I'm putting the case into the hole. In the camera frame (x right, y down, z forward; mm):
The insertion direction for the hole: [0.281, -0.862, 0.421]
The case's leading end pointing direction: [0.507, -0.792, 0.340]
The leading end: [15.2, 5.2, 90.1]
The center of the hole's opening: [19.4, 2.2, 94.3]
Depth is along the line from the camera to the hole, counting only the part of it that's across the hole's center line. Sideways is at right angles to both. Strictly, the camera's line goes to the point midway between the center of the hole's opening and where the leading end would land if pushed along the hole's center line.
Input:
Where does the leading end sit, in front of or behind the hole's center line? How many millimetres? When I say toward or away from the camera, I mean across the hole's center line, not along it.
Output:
In front, 2.6 mm
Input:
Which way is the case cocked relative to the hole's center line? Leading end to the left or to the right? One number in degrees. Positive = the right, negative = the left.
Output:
14
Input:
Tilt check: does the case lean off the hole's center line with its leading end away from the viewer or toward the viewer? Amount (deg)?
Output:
Toward, 1°
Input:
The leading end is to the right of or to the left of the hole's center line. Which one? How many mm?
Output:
Left, 2.6 mm
